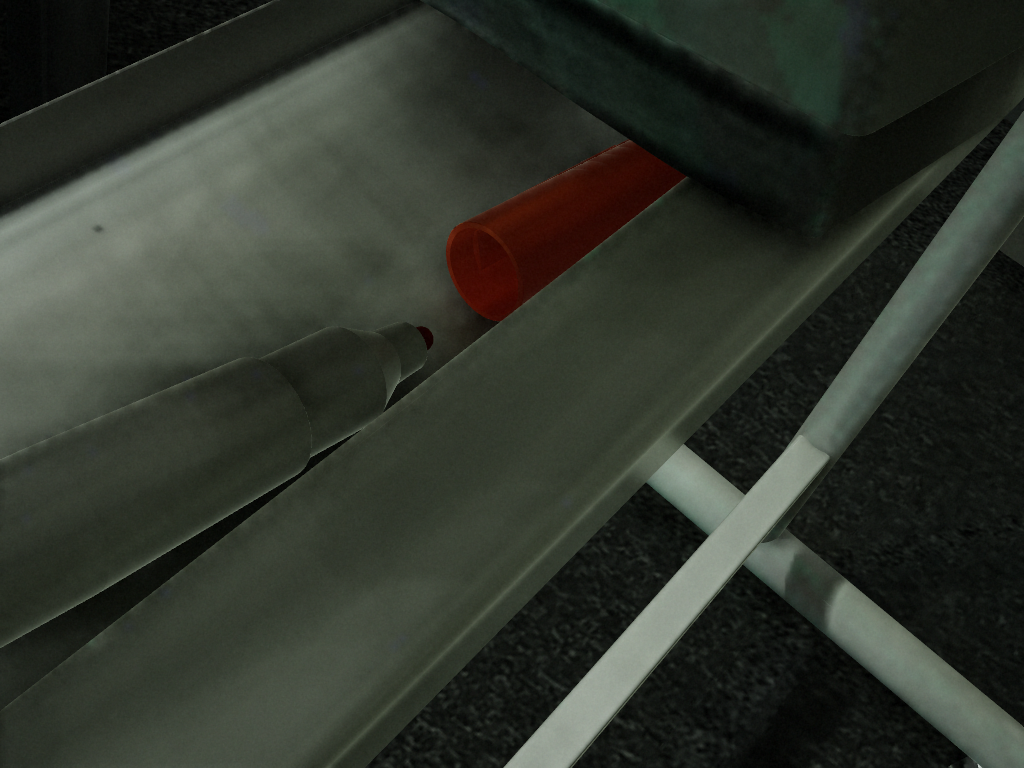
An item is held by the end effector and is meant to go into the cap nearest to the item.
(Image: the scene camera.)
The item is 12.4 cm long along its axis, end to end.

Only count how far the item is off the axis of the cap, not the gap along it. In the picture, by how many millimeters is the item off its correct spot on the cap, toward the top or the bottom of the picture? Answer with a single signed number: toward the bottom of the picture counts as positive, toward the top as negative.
+4.0 mm
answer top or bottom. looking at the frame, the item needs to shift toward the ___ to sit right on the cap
top
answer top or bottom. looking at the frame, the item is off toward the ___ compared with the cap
bottom
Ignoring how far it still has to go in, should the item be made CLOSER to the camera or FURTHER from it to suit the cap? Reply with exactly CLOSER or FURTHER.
FURTHER
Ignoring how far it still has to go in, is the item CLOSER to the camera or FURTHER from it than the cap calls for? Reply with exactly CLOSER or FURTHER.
CLOSER
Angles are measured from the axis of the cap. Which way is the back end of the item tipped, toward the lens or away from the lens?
Toward the lens
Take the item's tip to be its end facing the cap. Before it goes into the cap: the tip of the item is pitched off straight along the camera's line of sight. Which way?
Away from the lens
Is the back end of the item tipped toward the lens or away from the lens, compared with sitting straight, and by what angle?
Toward the lens, 8°
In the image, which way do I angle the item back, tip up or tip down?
Tip up
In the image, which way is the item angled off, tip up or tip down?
Tip down
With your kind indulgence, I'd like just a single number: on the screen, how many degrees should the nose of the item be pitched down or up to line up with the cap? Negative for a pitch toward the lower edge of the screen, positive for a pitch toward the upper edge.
+2°
